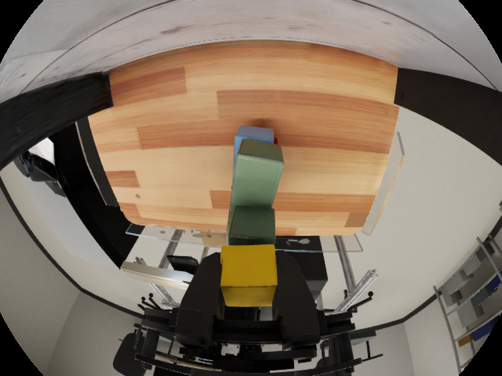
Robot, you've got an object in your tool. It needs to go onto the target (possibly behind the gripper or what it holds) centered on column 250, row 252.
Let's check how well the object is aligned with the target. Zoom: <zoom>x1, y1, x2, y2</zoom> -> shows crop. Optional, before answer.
<zoom>180, 200, 300, 320</zoom>
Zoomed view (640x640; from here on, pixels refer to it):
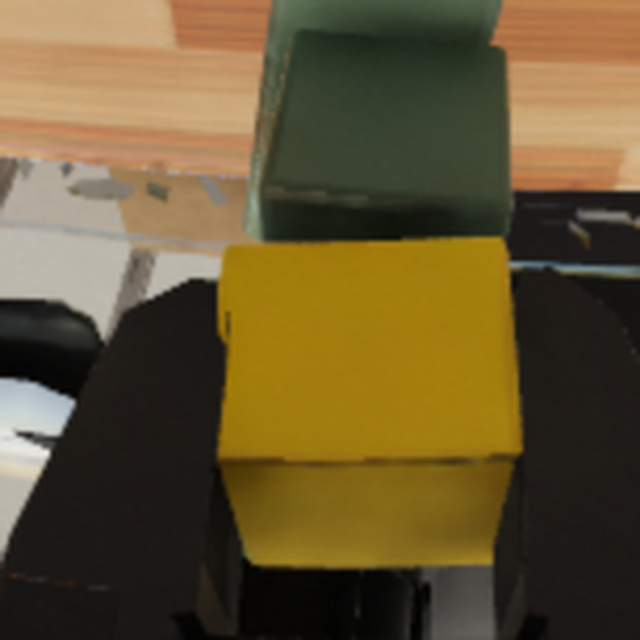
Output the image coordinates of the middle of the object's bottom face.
[373, 314]
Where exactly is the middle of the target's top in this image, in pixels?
[378, 280]
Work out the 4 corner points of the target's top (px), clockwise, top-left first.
[255, 187], [514, 210], [482, 354], [265, 334]
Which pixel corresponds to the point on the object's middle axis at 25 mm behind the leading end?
[369, 512]
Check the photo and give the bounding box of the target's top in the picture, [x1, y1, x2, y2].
[255, 187, 514, 354]
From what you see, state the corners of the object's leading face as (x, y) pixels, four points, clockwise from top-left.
[221, 239], [507, 231], [502, 373], [263, 379]
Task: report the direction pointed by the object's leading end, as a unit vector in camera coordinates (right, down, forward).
[0.01, -0.57, 0.82]
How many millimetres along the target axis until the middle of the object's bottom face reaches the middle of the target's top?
6 mm
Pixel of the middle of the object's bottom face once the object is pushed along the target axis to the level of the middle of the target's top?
[378, 270]
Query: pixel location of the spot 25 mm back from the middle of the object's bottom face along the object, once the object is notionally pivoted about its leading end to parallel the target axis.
[352, 510]
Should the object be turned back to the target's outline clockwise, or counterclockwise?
clockwise
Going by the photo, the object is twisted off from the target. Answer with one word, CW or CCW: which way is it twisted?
CCW
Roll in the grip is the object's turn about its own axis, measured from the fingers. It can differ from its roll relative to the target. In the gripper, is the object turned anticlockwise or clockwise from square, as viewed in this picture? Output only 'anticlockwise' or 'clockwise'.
anticlockwise
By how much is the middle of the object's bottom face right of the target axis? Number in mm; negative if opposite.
0
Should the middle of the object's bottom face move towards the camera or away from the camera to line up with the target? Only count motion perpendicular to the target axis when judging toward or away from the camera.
Away
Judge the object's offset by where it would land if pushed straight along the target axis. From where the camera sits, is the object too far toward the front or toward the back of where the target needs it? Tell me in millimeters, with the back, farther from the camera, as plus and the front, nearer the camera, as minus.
-2 mm
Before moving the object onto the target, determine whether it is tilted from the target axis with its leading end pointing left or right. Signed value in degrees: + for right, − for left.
-4
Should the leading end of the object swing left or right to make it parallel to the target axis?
Right
